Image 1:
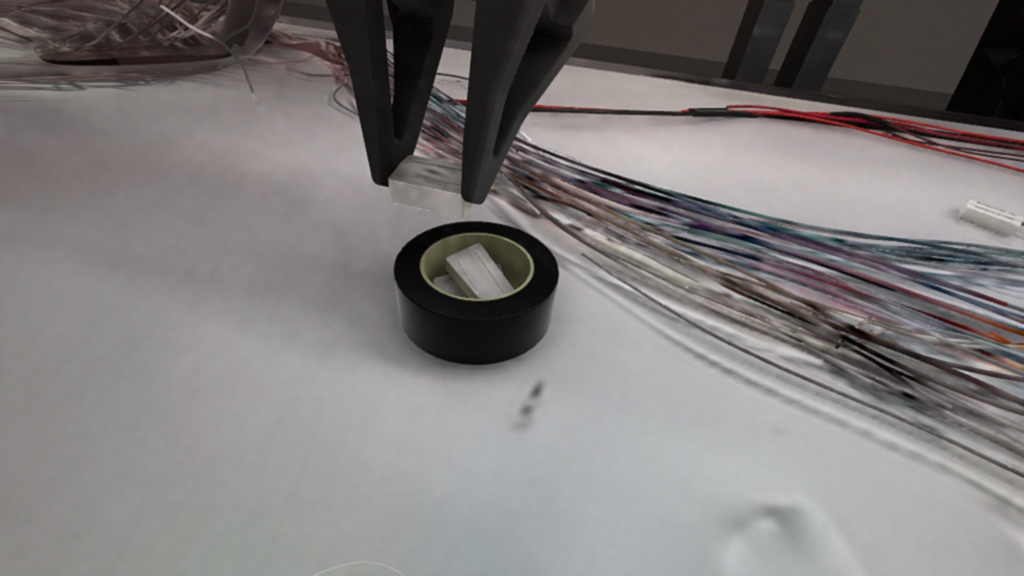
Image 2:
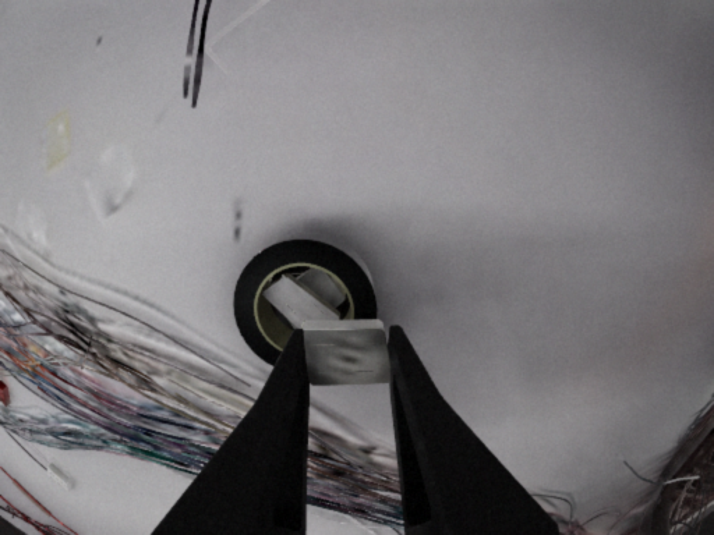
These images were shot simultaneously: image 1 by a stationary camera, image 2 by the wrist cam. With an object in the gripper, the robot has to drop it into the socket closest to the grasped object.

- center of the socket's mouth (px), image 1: (477, 263)
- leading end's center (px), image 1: (435, 196)
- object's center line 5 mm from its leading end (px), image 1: (434, 182)
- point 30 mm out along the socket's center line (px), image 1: (479, 183)
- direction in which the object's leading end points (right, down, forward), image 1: [-0.06, 0.76, 0.64]
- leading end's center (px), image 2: (348, 346)
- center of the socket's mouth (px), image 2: (303, 312)
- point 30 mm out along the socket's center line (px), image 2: (290, 347)
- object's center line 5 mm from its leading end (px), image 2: (348, 353)
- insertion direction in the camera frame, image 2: [-0.01, -0.23, 0.97]
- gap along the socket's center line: 19.5 mm
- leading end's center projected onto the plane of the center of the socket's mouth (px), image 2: (348, 324)
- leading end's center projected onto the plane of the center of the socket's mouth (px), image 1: (437, 244)
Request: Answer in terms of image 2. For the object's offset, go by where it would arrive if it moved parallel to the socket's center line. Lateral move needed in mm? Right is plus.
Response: -18.1 mm
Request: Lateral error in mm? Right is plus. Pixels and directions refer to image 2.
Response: 18.1 mm
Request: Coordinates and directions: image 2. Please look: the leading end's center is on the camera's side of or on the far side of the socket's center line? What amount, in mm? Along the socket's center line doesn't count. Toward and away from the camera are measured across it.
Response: 1.0 mm to the far side
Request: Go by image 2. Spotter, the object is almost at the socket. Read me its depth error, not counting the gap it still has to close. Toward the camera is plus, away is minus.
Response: -1.0 mm
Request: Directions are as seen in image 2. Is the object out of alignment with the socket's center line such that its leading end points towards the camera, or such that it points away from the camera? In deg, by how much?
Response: 1 degree away
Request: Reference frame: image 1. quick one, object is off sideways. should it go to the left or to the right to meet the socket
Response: to the right
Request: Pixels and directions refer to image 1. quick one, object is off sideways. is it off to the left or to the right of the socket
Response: to the left
